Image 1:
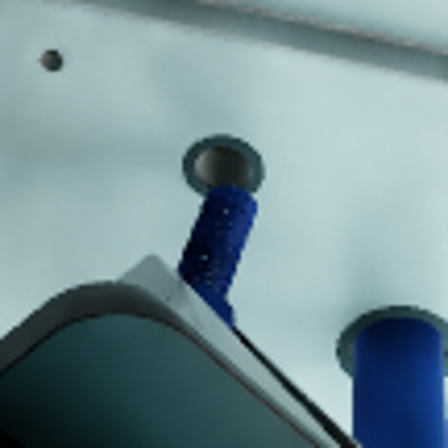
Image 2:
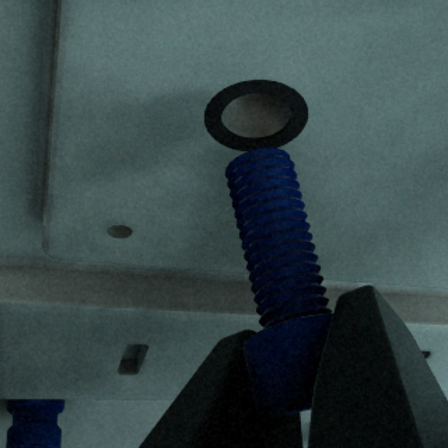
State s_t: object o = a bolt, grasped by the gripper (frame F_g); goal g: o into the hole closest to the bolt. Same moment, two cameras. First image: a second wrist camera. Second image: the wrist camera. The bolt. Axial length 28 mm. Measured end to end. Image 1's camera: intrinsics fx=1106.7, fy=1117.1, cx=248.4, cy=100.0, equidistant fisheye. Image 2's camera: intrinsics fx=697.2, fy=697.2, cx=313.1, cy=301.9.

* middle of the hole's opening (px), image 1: [223, 169]
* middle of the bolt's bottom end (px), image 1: [231, 203]
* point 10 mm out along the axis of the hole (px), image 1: [216, 209]
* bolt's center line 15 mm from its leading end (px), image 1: [203, 278]
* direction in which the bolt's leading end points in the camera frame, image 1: [0.26, -0.65, 0.72]
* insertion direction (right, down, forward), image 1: [0.09, -0.54, 0.83]
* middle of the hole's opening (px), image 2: [256, 118]
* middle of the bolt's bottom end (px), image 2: [258, 165]
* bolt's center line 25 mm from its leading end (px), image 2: [308, 371]
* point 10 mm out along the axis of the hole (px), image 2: [263, 182]
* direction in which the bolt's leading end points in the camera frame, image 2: [-0.24, -0.94, 0.25]
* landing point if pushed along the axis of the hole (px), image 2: [252, 105]
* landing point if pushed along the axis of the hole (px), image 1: [237, 166]
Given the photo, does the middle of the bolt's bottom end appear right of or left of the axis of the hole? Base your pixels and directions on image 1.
right
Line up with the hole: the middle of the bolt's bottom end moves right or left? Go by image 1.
left
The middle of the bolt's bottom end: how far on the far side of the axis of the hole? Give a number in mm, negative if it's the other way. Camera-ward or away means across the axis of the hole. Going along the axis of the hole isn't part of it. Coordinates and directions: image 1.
-1
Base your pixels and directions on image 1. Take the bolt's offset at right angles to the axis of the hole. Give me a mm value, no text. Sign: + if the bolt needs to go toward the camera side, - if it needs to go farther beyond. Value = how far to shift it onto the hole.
-1
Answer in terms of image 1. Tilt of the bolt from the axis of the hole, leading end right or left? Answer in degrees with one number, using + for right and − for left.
+9
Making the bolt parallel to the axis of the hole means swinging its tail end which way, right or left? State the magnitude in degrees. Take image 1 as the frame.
right, 9°
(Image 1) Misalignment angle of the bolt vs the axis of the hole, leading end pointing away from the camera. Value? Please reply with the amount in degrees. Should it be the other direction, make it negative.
-10
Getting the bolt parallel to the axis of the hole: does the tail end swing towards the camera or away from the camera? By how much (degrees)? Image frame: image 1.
towards, 10°
